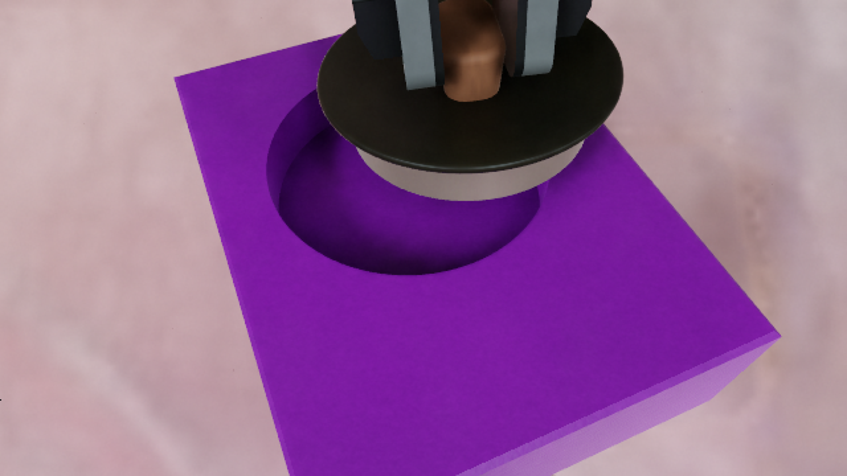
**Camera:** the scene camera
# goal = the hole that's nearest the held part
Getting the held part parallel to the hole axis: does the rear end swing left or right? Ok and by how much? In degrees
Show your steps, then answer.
Leading end at (468, 118)
20 mm back along its center line: (466, 35)
If it were straight, that would be at (474, 41)
The difference has a component of 8.2 px left
At about 5.29 px/mm, that's 8.2 / 5.29 = 1.6 mm
Its rear end leans asin(1.6 / 20) = 5° that way, so its leading end points right
Answer: Right, 5°
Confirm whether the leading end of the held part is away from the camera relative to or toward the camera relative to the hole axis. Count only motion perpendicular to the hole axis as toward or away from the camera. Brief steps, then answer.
Leading end at (468, 118), hole at (408, 154)
Gap along the axis ≈ 4.9 mm
Pushed straight in, it lands at (466, 135)
Its miss has a component of 21.5 px away from the camera
Scale that way ≈ 3.35 px/mm
Offset = 21.5 / 3.35 = 6.4 mm
Answer: Away
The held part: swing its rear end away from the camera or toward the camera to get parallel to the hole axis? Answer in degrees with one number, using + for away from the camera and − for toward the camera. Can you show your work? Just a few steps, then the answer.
Leading end at (468, 118)
20 mm back along its center line: (466, 35)
If it were straight, that would be at (474, 41)
The difference has a component of 6.5 px away from the camera
At about 3.35 px/mm, that's 6.5 / 3.35 = 1.9 mm
Its rear end leans asin(1.9 / 20) = 5° that way, so its leading end points toward the camera
Answer: -5
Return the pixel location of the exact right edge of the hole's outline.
(549, 159)
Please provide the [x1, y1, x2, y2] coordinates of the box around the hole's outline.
[266, 62, 549, 274]
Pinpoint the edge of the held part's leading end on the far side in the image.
(467, 53)
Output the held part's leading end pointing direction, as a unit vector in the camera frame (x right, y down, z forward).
[0.07, 0.65, 0.76]
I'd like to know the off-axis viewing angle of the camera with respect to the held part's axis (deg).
51°
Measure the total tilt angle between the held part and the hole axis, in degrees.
7°
